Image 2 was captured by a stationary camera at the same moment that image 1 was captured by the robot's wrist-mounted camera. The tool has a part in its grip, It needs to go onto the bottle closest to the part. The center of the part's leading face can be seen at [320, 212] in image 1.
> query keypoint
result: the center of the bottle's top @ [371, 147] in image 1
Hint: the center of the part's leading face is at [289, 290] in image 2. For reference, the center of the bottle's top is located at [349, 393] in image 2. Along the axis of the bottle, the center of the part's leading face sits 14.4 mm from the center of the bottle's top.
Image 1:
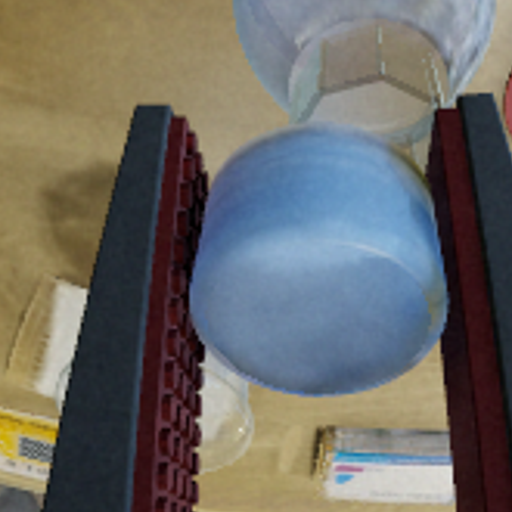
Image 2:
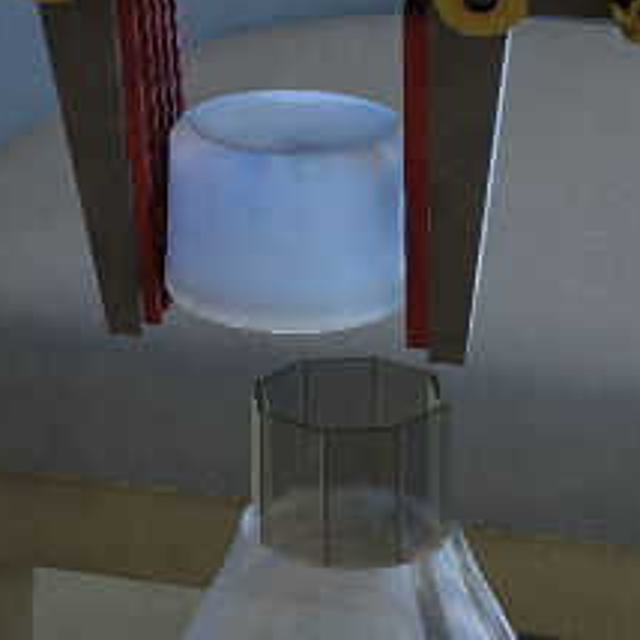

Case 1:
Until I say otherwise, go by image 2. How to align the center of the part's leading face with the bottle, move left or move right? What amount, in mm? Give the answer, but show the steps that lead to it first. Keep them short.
Leading end at [289, 290], bottle at [349, 393]
Gap along the axis ≈ 14.4 mm
Pushed straight on, it lands at [289, 394]
Its miss has a component of 60.5 px left
Scale that way ≈ 7.72 px/mm
Offset = 60.5 / 7.72 = 7.8 mm
So: 7.8 mm right
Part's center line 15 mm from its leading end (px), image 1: [318, 284]
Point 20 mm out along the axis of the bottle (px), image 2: [351, 247]
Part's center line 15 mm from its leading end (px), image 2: [292, 179]
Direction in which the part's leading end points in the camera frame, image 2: [-0.02, 0.95, 0.30]
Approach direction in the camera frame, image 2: [-0.01, 0.95, 0.30]
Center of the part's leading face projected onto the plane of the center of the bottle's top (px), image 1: [322, 157]

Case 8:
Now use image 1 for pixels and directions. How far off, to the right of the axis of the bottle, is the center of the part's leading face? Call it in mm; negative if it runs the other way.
-7.6

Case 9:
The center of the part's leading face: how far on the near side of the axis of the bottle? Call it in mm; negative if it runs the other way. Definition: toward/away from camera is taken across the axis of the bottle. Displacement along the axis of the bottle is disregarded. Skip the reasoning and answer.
-1.9

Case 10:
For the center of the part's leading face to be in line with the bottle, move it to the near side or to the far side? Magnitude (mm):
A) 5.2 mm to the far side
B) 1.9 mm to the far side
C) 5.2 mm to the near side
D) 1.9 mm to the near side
D
